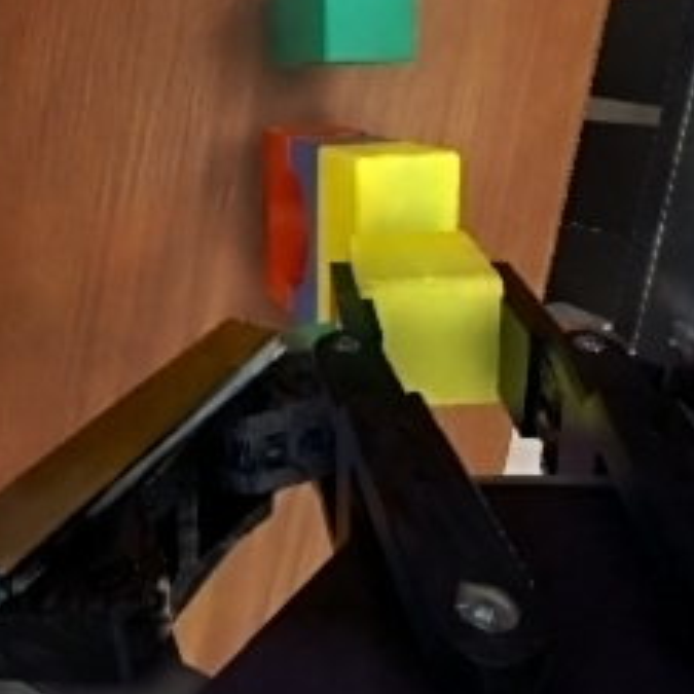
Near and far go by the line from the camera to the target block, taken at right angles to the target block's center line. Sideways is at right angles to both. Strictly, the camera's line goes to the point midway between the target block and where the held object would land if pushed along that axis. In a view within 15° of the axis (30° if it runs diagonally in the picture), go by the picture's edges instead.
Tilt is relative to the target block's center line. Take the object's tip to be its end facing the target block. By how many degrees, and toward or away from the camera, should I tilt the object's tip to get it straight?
10 degrees, toward the camera.
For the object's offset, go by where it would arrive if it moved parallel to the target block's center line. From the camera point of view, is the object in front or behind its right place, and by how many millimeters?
In front, 3 mm
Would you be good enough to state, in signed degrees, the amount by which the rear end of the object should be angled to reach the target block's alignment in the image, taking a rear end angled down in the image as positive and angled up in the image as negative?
-13°
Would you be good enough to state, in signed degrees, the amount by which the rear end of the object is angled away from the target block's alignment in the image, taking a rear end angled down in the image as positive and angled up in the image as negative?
+13°
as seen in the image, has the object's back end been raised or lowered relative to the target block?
it's been lowered.
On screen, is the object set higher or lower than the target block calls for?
lower
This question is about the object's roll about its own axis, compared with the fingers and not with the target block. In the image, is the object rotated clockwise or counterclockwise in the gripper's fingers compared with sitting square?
counterclockwise
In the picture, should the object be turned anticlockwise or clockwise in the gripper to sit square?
clockwise
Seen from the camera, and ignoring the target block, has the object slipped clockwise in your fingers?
No
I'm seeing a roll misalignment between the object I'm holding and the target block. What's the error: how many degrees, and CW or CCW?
4° CCW
